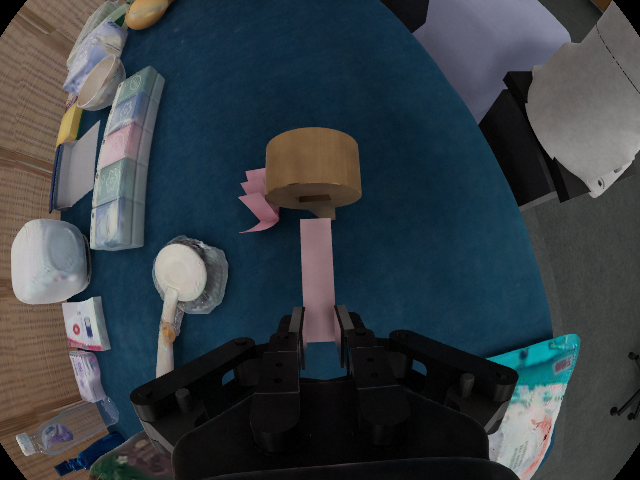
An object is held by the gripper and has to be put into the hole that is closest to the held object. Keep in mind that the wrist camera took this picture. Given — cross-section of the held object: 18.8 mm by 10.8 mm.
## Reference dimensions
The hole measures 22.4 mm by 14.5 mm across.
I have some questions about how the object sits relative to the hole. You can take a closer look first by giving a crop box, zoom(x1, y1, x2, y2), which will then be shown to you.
zoom(240, 110, 440, 310)
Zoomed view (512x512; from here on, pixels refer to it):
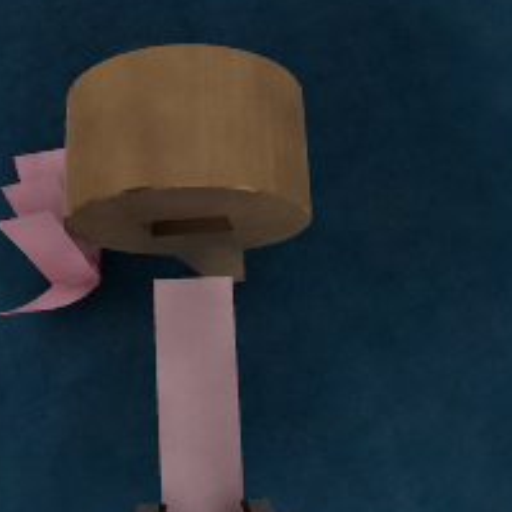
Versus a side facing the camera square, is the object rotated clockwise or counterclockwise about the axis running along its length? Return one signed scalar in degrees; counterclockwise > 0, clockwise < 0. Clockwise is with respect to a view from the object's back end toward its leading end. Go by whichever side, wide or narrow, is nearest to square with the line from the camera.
+0.3
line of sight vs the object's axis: 75.1 degrees
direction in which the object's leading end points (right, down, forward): [-0.05, -0.98, 0.19]
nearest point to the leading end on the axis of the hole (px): (189, 285)
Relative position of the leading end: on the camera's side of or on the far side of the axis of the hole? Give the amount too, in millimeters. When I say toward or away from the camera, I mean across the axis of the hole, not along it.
Can't tell exactly from this view: somewhere between 6.0 mm to the camera's side and 5.0 mm to the far side. A closer look or another angle would help.
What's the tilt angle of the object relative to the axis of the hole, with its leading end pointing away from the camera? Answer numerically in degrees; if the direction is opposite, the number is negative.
+4.1
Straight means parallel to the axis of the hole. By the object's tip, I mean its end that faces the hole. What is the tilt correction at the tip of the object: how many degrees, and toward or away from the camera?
4.1° toward the camera
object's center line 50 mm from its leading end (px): (202, 487)
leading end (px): (193, 283)
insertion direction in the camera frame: [-0.03, -0.99, 0.12]
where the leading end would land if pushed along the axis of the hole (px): (191, 224)
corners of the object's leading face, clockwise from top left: (153, 279), (231, 276), (230, 287), (156, 291)
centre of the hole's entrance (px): (187, 226)
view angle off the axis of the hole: 74.2 degrees
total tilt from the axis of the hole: 4.2 degrees
